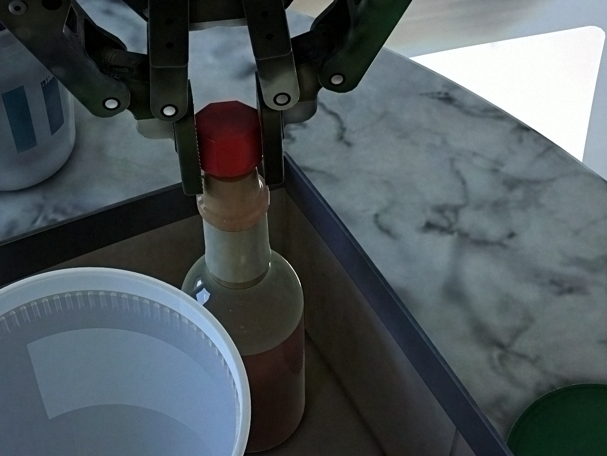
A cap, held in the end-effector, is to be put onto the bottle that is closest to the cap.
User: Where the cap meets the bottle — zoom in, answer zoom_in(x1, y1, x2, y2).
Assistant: zoom_in(190, 100, 300, 210)
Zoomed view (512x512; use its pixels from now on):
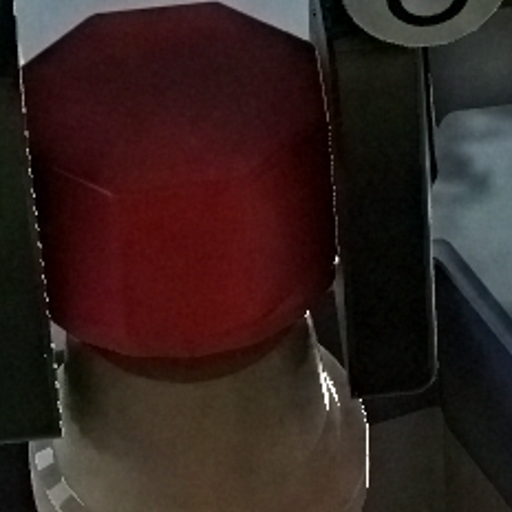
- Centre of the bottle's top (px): [185, 289]
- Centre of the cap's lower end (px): [182, 258]
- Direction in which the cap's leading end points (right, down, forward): [0.04, 0.76, 0.65]
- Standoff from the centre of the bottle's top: 4 mm
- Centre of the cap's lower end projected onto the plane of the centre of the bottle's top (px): [184, 289]
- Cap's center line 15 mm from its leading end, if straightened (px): [171, 126]
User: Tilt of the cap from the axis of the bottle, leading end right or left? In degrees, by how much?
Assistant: Right, 1 deg
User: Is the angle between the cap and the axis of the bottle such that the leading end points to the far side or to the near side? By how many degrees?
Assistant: Near side, 13 deg
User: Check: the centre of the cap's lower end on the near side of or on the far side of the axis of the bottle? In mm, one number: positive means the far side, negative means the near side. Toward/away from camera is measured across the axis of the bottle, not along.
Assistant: 0
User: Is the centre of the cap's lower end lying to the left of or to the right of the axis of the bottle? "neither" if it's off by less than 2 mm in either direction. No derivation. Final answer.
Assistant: neither
